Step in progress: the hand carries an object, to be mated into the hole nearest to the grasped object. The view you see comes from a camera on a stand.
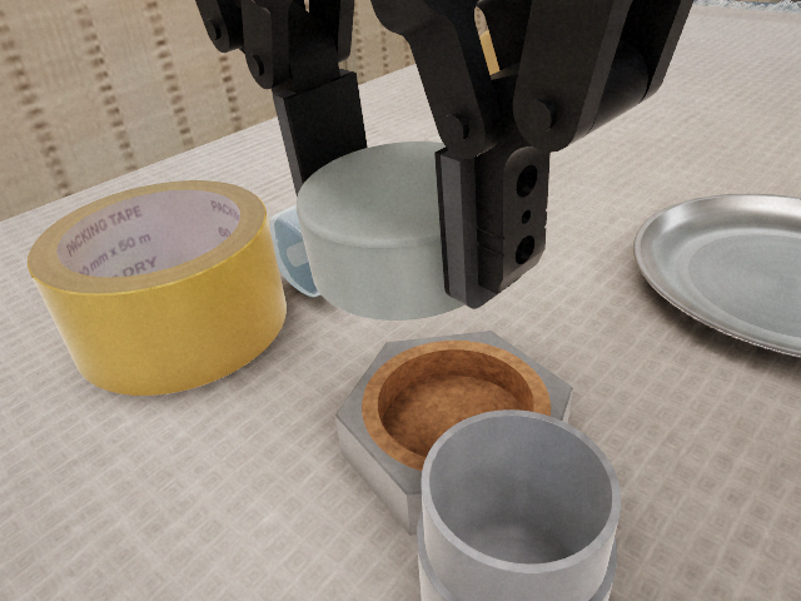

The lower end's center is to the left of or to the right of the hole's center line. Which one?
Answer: left

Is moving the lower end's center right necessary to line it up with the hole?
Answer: yes

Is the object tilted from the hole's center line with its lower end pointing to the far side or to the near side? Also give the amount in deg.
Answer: far side, 2.7°

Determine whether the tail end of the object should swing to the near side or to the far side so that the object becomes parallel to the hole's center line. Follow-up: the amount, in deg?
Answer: far side, 2.7°

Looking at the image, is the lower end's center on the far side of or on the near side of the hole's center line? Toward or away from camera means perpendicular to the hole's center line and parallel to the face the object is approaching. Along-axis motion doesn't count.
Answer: near side

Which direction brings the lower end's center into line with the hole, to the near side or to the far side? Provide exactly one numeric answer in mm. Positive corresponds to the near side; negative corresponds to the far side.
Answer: -10.8

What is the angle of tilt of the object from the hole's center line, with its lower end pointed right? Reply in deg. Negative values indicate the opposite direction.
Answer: 2.6

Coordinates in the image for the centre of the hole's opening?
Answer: (454, 399)

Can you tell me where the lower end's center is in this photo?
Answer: (407, 258)

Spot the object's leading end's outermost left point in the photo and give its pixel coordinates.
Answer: (313, 266)

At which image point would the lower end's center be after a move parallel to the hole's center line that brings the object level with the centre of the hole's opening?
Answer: (418, 424)

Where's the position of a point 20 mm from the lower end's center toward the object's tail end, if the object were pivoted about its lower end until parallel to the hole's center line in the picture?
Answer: (403, 190)
